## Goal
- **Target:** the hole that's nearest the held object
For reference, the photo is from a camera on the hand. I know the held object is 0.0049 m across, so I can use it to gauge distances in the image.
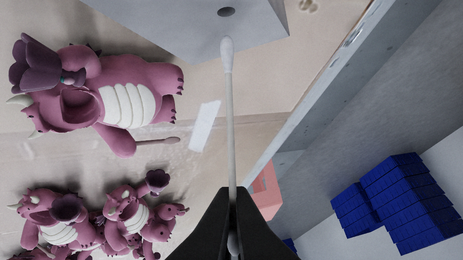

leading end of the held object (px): (226,35)
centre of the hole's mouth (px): (226,11)
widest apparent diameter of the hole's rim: 18 px
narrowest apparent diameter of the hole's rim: 10 px
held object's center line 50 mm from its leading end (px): (232,180)
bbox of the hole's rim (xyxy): [217, 6, 235, 16]
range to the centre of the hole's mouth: 11.5 cm
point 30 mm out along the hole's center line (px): (238,97)
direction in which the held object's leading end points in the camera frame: [-0.04, -0.98, 0.18]
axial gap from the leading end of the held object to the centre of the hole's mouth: 6 mm
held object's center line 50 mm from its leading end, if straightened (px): (247,179)
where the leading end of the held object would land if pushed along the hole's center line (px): (224,19)

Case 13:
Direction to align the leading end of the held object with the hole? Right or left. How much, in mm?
right, 1 mm

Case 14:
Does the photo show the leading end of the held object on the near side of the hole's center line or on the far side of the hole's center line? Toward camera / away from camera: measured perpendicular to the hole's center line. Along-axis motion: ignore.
far side

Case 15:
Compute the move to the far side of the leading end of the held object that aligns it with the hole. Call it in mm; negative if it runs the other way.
-5

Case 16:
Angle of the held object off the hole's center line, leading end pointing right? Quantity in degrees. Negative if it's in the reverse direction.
5

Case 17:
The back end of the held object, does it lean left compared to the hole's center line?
yes
